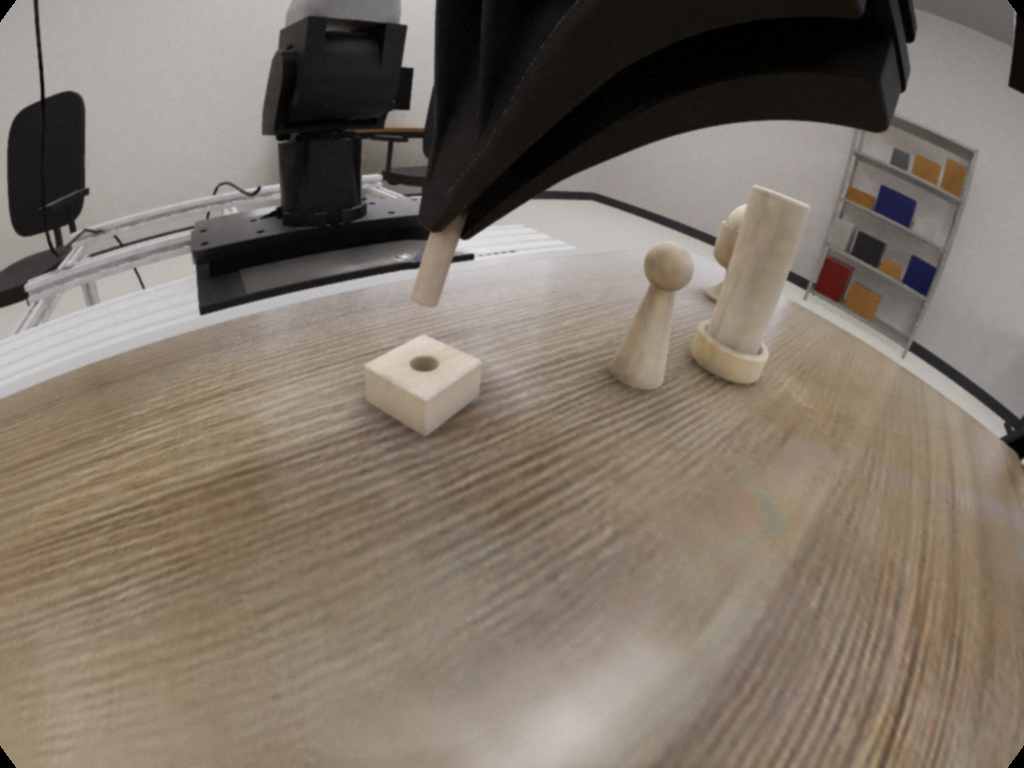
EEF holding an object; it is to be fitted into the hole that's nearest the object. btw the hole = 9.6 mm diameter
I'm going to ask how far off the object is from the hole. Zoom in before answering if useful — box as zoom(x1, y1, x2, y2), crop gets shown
zoom(310, 200, 510, 400)
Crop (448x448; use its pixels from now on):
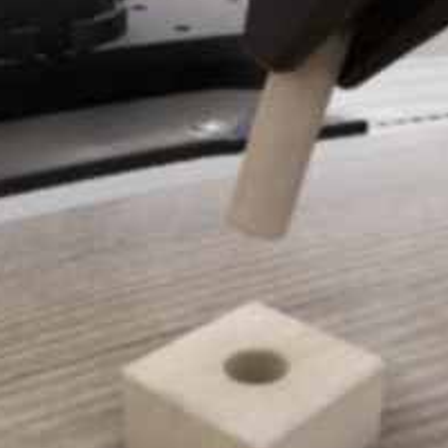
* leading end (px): (254, 228)
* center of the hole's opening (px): (255, 364)
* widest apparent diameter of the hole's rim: 64 px
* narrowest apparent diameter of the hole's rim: 35 px
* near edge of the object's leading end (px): (255, 238)
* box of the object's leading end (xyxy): [224, 215, 285, 241]
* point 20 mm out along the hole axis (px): (259, 243)
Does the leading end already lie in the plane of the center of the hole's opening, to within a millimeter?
no
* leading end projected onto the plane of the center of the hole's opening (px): (251, 366)
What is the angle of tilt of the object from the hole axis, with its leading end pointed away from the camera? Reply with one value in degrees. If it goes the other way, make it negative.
-7
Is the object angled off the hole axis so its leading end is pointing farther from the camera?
no
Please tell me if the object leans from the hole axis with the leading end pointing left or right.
left
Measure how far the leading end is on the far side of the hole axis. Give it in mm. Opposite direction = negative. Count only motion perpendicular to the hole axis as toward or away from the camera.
-1
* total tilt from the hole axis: 17 degrees
